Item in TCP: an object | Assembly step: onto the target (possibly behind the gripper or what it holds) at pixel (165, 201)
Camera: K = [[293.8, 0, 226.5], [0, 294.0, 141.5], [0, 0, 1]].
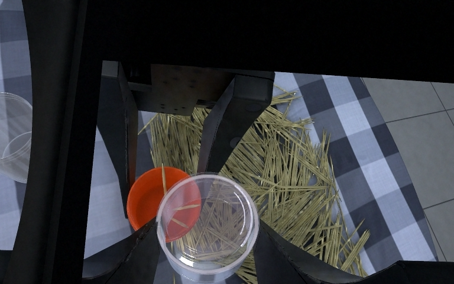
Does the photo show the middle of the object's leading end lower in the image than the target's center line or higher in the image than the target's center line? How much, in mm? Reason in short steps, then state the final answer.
Lower end at (207, 236), target at (165, 201)
Gap along the axis ≈ 13.8 mm
Pushed straight on, it lands at (203, 237)
Its miss has a component of 35.5 px toward the bottom of the picture
Scale that way ≈ 1.7 px/mm
Offset = 35.5 / 1.7 = 20.9 mm
Answer: Lower, 20.9 mm
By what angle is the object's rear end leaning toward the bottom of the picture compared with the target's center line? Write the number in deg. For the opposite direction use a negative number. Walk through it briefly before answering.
Lower end at (207, 236)
30 mm back along its center line: (208, 217)
If it were straight, that would be at (217, 233)
The difference has a component of 15.7 px toward the top of the picture
At about 2.2 px/mm, that's 15.7 / 2.2 = 7.1 mm
Its rear end leans asin(7.1 / 30) = 14° that way, so its lower end points toward the bottom of the picture
Answer: -14
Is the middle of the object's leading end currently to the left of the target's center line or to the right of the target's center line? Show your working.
Lower end at (207, 236), target at (165, 201)
Gap along the axis ≈ 13.8 mm
Pushed straight on, it lands at (203, 237)
Its miss has a component of 39.9 px to the right
Scale that way ≈ 1.66 px/mm
Offset = 39.9 / 1.66 = 24.0 mm
Answer: Right
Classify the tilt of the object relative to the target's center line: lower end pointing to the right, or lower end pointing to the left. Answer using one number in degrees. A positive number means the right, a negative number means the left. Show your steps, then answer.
Lower end at (207, 236)
30 mm back along its center line: (208, 217)
If it were straight, that would be at (217, 233)
The difference has a component of 8.7 px to the left
At about 2.09 px/mm, that's 8.7 / 2.09 = 4.2 mm
Its rear end leans asin(4.2 / 30) = 8° that way, so its lower end points to the right
Answer: 8
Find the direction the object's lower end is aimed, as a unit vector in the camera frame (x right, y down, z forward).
[-0.07, 0.57, 0.82]
